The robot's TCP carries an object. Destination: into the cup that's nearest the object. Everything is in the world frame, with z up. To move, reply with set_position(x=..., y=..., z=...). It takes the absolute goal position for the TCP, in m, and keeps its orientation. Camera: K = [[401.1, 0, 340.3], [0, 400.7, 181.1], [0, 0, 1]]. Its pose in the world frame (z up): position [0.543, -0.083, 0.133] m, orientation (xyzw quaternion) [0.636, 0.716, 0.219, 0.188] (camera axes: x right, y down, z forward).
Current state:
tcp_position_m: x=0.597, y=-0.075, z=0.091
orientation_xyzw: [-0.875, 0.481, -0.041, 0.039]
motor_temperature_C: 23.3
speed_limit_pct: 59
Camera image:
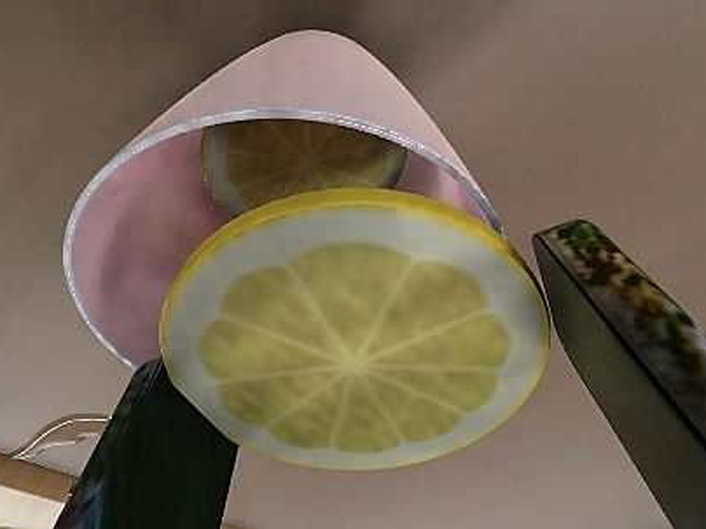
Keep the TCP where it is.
set_position(x=0.597, y=-0.075, z=0.091)
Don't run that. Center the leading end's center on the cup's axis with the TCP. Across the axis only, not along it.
set_position(x=0.599, y=-0.085, z=0.091)
